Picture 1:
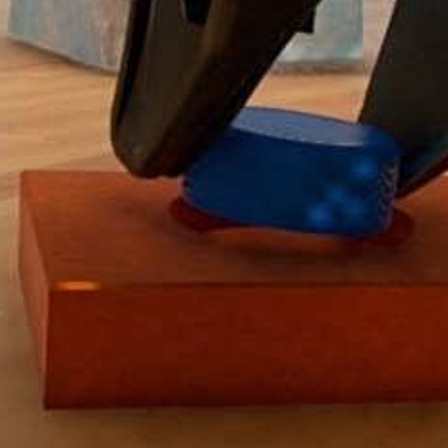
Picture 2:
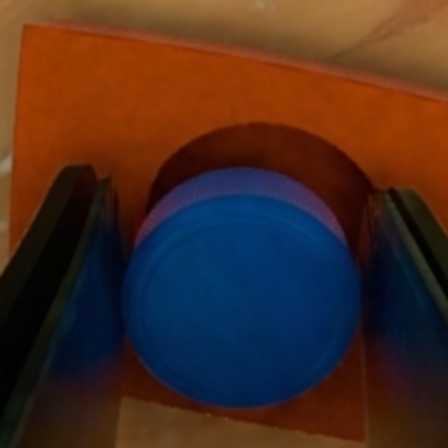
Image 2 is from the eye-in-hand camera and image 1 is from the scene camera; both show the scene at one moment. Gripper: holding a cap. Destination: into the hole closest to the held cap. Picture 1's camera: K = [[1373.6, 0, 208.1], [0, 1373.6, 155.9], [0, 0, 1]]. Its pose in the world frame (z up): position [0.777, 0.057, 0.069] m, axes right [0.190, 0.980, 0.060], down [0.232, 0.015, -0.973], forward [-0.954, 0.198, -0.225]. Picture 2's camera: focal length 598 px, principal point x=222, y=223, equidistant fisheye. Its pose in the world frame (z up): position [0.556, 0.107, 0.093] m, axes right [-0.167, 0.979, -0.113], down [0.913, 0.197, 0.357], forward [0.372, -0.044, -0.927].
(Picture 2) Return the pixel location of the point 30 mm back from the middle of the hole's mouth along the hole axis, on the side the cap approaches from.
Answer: x=242, y=377
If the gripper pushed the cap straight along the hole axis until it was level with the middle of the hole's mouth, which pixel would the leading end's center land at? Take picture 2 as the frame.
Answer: x=242, y=267
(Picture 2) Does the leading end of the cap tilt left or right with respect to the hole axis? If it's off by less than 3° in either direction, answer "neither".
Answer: left
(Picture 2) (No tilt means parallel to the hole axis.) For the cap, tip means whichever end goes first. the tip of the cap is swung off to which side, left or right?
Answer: left
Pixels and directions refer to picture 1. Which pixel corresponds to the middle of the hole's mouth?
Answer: x=291, y=214
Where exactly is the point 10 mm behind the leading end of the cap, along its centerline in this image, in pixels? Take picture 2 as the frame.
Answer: x=241, y=309
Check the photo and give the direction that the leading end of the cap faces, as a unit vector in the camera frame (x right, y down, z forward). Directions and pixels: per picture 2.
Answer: [0.03, -0.35, 0.93]
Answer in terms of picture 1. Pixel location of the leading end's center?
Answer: x=284, y=206
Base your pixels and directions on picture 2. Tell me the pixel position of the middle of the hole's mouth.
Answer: x=260, y=251
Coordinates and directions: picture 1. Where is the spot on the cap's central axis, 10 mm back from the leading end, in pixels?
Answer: x=295, y=138
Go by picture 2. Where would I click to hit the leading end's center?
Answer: x=240, y=274
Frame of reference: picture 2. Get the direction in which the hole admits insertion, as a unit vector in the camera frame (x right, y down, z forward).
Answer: [0.11, -0.36, 0.93]
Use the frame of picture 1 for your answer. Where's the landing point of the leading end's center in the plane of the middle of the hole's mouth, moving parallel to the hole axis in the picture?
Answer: x=283, y=220
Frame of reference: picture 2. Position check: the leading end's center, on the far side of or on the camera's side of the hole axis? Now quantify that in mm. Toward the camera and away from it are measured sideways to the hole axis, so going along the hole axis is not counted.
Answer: far side, 3.0 mm
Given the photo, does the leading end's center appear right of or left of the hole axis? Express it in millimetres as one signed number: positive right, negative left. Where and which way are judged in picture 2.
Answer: -2.1
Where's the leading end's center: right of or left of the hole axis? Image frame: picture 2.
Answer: left
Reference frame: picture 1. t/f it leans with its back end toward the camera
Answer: false
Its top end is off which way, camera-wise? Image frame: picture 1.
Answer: Away from the camera.
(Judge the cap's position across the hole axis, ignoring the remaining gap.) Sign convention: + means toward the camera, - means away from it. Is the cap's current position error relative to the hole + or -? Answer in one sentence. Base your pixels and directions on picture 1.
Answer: The error is +.
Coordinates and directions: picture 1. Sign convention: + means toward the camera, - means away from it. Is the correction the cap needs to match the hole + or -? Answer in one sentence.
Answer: The correction is -.
